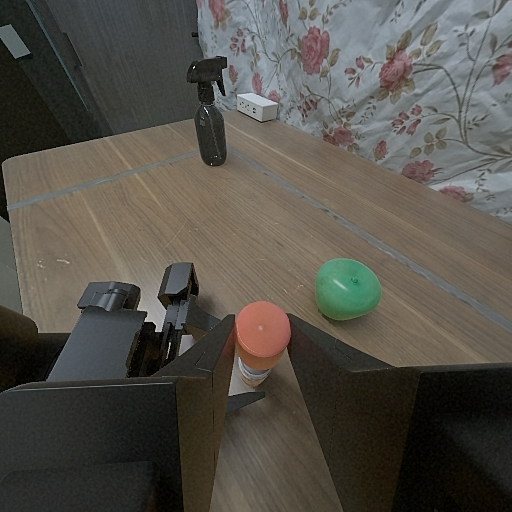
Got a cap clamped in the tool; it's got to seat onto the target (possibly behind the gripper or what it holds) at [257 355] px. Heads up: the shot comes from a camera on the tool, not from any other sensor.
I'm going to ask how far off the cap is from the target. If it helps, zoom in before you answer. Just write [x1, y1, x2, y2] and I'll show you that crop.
[190, 280, 300, 390]
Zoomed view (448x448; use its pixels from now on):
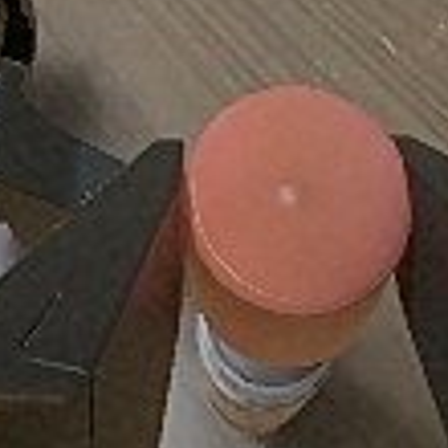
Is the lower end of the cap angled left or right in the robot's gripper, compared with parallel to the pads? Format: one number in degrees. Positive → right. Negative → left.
+1
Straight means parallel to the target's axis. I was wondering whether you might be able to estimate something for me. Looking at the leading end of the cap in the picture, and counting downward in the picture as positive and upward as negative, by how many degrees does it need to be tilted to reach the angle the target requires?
-5°
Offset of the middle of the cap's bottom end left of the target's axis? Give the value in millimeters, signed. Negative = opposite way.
0
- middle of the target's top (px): (273, 308)
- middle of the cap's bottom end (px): (284, 256)
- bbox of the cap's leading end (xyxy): [186, 161, 381, 368]
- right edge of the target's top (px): (346, 309)
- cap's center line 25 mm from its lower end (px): (299, 186)
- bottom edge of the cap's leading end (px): (286, 368)
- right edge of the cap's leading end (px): (381, 257)
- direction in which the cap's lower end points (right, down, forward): [-0.05, 0.67, 0.74]
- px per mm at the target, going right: 5.9
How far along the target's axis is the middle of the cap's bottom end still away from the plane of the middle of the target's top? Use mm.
Can't tell exactly from nearly end-on: roughly 25 to 41 mm. A side view would help.
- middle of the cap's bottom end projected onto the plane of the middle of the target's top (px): (273, 297)
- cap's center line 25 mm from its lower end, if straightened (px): (298, 204)
